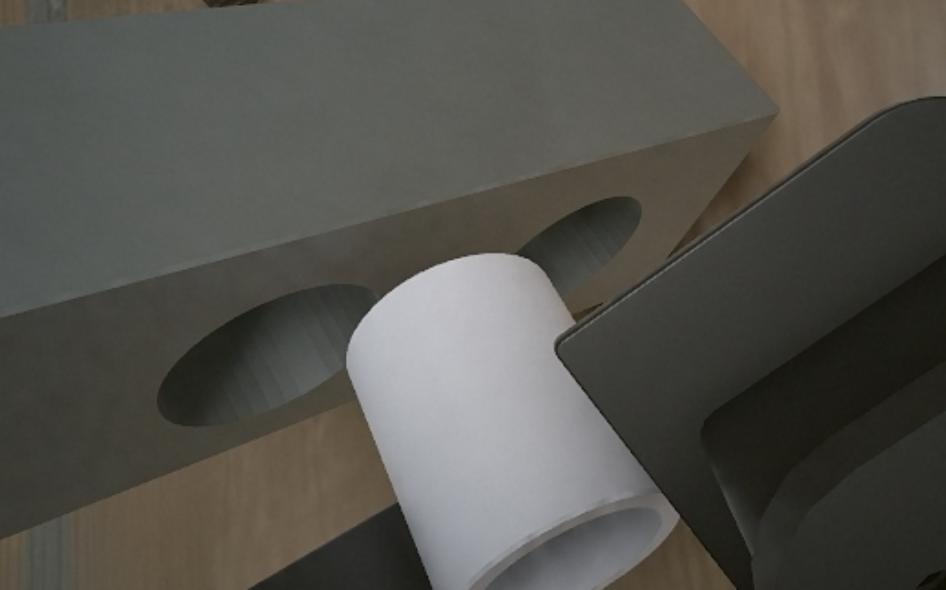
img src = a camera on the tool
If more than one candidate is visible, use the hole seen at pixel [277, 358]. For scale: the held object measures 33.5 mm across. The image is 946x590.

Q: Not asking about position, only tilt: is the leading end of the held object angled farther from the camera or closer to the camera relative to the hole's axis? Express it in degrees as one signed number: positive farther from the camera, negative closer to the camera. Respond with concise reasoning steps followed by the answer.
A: If it were straight, the held object would be seen about 69° from end-on
It's seen about 57° from end-on
Its back end leans 69 - 57 = 12° closer to the camera, so its leading end points farther from the camera
Final answer: 12
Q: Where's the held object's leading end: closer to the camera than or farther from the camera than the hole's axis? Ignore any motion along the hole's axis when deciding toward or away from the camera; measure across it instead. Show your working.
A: Leading end at x=451, y=329, hole at x=277, y=358
Gap along the axis ≈ 15.2 mm
Pushed straight in, it lands at x=404, y=254
Its miss has a component of 29.5 px closer to the camera
Scale that way ≈ 2.67 px/mm
Offset = 29.5 / 2.67 = 11.0 mm
Final answer: closer
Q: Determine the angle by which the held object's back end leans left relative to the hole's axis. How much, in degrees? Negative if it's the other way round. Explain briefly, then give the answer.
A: Leading end at x=451, y=329
30 mm back along its center line: x=534, y=495
If it were straight, that would be at x=557, y=497
The difference has a component of 22.7 px left
At about 7.28 px/mm, that's 22.7 / 7.28 = 3.1 mm
Its back end leans asin(3.1 / 30) = 6° that way, so its leading end points right
Final answer: 6
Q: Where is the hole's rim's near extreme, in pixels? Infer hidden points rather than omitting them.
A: x=239, y=315
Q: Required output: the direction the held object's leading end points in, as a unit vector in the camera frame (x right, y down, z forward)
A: [-0.43, -0.71, 0.56]
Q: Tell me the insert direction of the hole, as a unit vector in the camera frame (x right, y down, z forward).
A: [-0.53, -0.77, 0.36]
